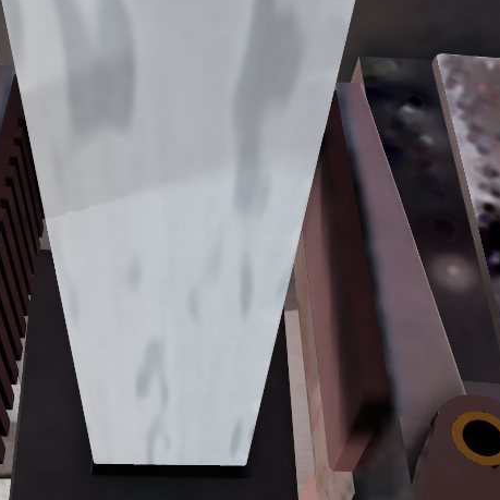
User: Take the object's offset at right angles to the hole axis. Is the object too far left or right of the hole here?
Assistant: left
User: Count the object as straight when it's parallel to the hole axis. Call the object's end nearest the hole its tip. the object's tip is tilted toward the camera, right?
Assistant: yes
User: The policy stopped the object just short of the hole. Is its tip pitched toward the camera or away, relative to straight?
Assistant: Its tip is pitched toward the camera.
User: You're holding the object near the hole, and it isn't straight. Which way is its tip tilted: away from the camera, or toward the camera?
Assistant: toward
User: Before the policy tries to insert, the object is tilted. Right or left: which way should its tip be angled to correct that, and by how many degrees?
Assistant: Left, 7 degrees
